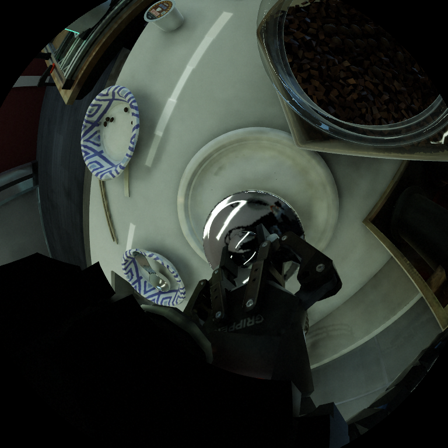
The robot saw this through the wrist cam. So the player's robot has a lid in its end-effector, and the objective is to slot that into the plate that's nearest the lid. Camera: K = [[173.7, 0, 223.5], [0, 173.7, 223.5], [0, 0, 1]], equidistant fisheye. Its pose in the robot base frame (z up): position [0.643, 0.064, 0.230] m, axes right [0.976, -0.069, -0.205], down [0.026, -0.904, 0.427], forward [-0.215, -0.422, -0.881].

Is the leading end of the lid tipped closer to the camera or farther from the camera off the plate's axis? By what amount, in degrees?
15.7 degrees farther

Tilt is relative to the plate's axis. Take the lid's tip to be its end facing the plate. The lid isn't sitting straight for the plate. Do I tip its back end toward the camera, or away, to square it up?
Away

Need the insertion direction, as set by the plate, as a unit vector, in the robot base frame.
[0.00, 0.00, -1.00]

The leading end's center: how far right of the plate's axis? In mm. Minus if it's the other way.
-2

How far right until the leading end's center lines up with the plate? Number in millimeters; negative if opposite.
2

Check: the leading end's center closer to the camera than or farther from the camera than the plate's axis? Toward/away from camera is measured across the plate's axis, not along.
farther

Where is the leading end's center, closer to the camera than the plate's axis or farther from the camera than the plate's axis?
farther

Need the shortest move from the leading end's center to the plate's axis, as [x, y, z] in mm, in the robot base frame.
[3.9, 25.6, 0.0]

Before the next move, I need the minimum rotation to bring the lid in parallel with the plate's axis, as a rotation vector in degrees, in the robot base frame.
[16, 8, 0]

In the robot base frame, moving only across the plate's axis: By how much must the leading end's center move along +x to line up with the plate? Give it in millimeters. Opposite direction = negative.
4

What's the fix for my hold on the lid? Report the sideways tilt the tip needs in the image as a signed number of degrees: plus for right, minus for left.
-8.7°

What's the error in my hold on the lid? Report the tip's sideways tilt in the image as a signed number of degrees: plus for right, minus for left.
8.7°

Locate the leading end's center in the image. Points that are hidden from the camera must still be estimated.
[253, 241]

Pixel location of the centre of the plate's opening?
[257, 216]

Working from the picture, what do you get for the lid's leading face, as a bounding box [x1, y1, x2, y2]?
[206, 189, 304, 286]

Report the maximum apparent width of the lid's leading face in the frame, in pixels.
100

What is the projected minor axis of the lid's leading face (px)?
95

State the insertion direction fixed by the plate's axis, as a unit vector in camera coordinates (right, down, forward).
[0.21, -0.43, 0.88]

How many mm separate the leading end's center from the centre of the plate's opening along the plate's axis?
Unclear from this far: roughly 4 to 28 mm. A closer look would help.

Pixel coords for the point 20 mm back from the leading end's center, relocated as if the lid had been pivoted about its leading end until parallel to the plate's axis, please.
[252, 250]

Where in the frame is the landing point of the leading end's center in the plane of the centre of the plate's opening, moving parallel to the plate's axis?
[254, 234]
